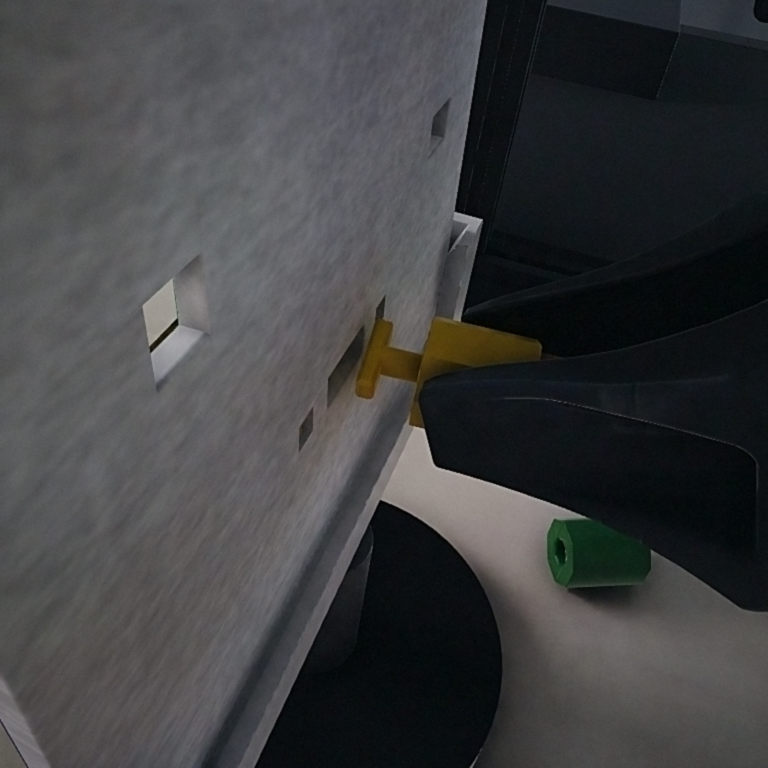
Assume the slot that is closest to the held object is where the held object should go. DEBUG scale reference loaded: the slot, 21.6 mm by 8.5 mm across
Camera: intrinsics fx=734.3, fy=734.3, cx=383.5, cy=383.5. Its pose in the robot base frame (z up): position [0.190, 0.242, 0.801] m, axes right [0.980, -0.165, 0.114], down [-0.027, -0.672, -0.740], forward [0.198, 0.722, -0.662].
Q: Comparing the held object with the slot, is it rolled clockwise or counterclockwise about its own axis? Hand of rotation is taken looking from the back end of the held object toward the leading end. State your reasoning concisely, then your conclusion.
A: Across its leading end, its midline runs from (354, 389) to (375, 324)
Matched to the slot, that would run from (355, 382) to (375, 331)
So it's rolled about 14° counterclockwise
So: Counterclockwise
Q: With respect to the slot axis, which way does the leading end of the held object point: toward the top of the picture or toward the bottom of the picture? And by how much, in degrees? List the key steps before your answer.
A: Leading end at (365, 356)
10 mm back along its center line: (406, 365)
If it were straight, that would be at (405, 367)
The difference has a component of 1.8 px toward the top of the picture
At about 4.27 px/mm, that's 1.8 / 4.27 = 0.4 mm
Its back end leans asin(0.4 / 10) = 2° that way, so its leading end points toward the bottom of the picture
So: 2 degrees down
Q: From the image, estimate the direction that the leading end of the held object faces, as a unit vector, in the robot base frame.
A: [-0.93, 0.38, 0.01]
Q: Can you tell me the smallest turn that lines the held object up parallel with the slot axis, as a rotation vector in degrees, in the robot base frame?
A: [-1, -3, -7]
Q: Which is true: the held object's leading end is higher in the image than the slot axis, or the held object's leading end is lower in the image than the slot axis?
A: Higher
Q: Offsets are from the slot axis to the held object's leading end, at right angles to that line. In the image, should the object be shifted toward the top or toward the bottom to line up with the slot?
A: Toward the bottom
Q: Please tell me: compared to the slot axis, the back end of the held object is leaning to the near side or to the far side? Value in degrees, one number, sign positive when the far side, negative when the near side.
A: 7
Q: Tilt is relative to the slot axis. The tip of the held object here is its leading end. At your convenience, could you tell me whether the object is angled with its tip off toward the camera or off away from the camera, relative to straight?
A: Toward
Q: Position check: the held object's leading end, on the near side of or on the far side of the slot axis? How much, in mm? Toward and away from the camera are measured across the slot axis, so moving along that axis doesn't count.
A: 3.6 mm to the far side
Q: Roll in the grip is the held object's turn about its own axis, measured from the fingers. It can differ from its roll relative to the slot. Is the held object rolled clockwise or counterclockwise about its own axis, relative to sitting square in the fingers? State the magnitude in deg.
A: 16 degrees counterclockwise
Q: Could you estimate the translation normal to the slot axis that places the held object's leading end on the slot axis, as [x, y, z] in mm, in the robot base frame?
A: [-2.4, -4.3, -0.2]
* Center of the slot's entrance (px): (346, 365)
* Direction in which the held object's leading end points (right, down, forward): [-0.97, -0.23, 0.08]
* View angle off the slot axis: 75 degrees
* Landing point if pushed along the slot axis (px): (354, 352)
